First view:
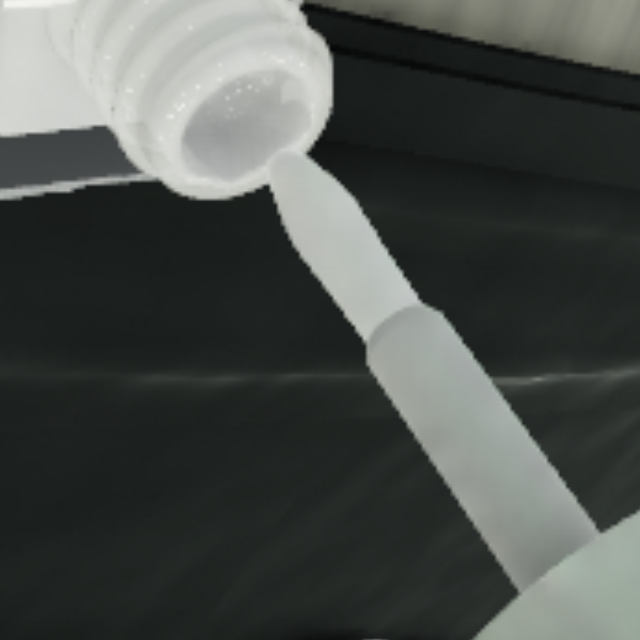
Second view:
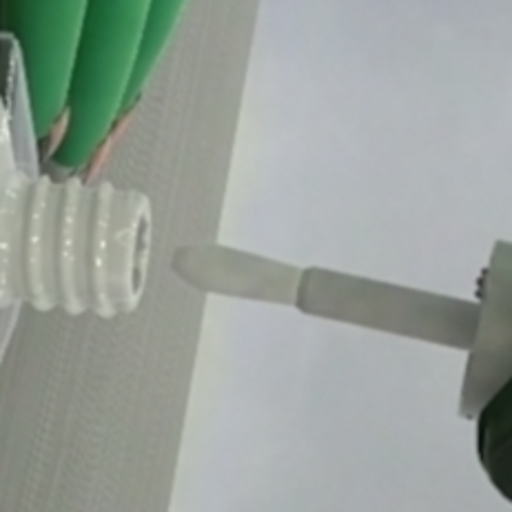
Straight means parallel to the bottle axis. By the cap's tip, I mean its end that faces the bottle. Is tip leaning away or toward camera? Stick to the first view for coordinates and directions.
toward

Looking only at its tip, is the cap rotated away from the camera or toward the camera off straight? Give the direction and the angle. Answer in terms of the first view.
Toward the camera, 6°

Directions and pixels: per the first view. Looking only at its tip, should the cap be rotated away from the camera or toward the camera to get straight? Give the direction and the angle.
Away from the camera, 6°
